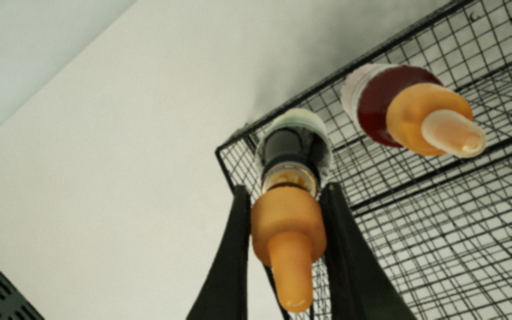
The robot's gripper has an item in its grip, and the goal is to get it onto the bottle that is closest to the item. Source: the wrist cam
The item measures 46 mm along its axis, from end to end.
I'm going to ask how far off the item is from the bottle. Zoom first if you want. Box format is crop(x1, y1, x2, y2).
crop(150, 110, 360, 320)
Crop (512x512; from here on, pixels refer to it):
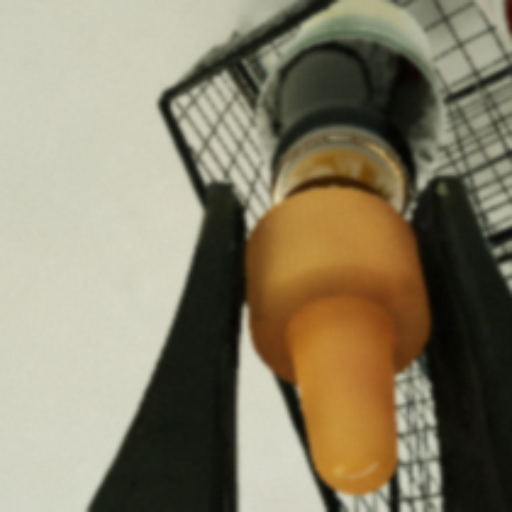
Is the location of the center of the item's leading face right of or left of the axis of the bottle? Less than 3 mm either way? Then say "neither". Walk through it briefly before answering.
Leading end at [330, 256], bottle at [335, 233]
Gap along the axis ≈ 9.6 mm
Pushed straight on, it lands at [333, 232]
Its miss has a component of 1.8 px left
Scale that way ≈ 5.01 px/mm
Offset = 1.8 / 5.01 = 0.4 mm
Answer: neither
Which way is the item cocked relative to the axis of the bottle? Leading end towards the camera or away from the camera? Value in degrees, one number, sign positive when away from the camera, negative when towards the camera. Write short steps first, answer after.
Leading end at [330, 256]
30 mm back along its center line: [345, 387]
If it were straight, that would be at [316, 357]
The difference has a component of 28.8 px away from the camera
At about 5.54 px/mm, that's 28.8 / 5.54 = 5.2 mm
Its rear end leans asin(5.2 / 30) = 10° that way, so its leading end points towards the camera
Answer: -10
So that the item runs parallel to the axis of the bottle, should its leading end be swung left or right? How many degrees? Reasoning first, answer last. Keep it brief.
Leading end at [330, 256]
30 mm back along its center line: [345, 387]
If it were straight, that would be at [316, 357]
The difference has a component of 33.4 px right
At about 6.78 px/mm, that's 33.4 / 6.78 = 4.9 mm
Its rear end leans asin(4.9 / 30) = 9° that way, so its leading end points left
Answer: 9 deg right
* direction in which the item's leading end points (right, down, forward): [0.01, -0.49, 0.87]
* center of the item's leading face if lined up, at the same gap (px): [332, 257]
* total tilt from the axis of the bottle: 14 deg
